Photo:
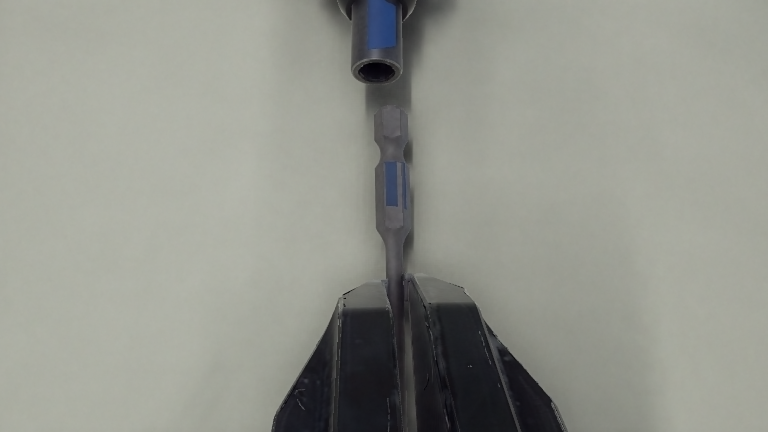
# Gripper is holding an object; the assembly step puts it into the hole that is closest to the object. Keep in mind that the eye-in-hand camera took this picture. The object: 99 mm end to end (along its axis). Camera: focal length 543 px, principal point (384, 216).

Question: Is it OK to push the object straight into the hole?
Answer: Not yet. Swing the object's rear end 4° to the near side, pivoting on its leading end. Move the object 2.8 mm left and 7.0 mm to the near side. Then slide it straight in.
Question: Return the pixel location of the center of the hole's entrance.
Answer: (376, 72)
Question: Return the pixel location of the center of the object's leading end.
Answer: (390, 110)
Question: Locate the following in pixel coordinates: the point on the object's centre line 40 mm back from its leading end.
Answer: (395, 302)
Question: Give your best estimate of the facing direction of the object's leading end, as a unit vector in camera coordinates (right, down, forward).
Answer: [-0.02, -0.98, 0.21]
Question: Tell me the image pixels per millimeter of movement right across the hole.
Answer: 5.0
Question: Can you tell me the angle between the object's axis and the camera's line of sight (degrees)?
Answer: 67°
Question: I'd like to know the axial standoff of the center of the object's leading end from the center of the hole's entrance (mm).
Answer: 4.6 mm
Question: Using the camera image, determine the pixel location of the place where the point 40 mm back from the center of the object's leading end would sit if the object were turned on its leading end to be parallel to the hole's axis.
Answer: (391, 301)
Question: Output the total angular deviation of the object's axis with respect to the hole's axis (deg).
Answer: 5°
